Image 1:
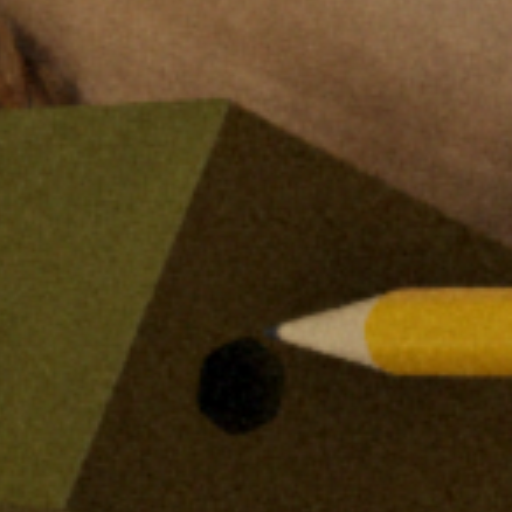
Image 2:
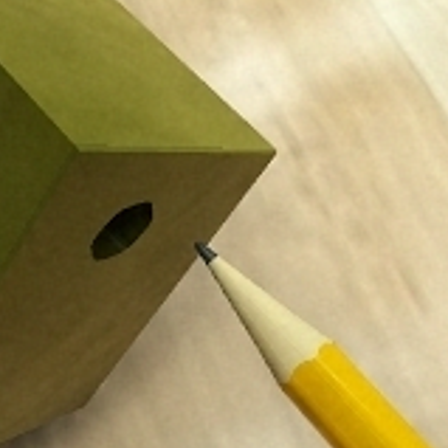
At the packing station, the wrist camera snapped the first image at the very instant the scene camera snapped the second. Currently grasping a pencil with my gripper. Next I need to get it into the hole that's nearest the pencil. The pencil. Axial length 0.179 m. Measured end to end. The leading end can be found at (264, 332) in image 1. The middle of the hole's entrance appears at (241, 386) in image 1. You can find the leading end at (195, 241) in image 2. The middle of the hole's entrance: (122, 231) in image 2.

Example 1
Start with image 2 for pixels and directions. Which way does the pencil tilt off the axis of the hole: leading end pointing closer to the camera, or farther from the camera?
closer

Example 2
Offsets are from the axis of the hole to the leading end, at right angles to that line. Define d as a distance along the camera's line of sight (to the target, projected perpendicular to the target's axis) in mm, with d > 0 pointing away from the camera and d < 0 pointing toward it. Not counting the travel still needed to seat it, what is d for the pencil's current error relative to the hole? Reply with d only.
1.8

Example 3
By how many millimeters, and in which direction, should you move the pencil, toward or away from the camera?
1.8 mm toward the camera

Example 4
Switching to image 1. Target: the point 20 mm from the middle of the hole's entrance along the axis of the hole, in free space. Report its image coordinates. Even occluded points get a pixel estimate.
(375, 394)

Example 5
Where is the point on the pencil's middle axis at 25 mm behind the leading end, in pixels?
(453, 332)

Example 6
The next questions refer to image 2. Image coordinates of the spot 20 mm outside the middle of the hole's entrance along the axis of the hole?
(240, 362)

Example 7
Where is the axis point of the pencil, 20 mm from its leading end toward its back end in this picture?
(317, 377)

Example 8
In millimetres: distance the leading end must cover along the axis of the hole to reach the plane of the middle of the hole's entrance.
6.2 mm

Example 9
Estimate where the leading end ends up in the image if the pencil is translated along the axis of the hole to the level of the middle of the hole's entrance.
(161, 205)

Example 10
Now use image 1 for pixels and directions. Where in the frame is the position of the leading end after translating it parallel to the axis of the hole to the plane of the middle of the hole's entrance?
(224, 330)
